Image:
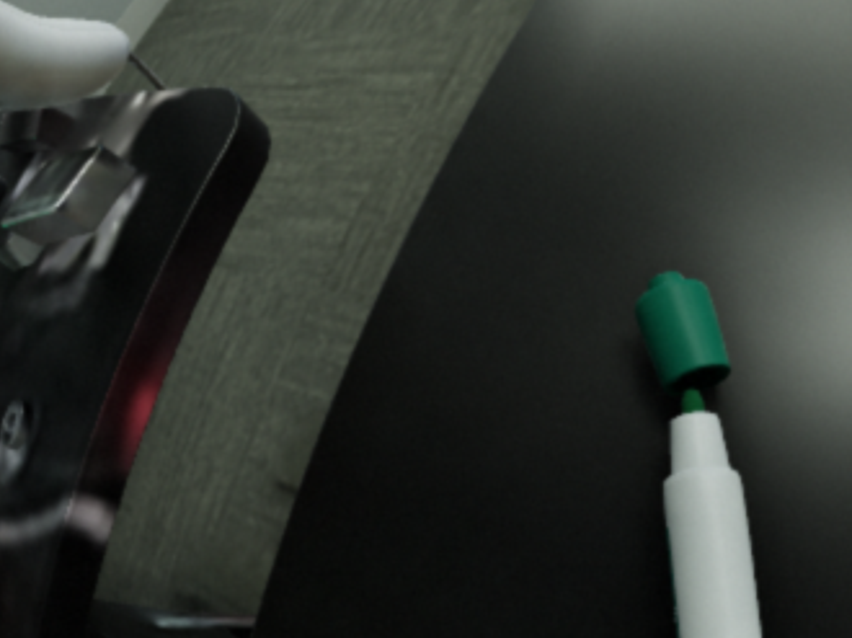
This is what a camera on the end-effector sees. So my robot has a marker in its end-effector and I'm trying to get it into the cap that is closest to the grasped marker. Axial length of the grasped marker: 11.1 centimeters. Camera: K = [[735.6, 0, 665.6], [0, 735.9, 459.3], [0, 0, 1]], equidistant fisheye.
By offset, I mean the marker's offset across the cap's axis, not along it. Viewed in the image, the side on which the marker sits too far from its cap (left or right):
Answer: Left
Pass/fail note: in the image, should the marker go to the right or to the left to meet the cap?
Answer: To the right
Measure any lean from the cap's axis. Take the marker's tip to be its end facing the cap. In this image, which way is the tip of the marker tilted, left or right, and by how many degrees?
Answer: Right, 9 degrees
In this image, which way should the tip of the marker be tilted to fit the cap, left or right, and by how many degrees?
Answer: Left, 9 degrees
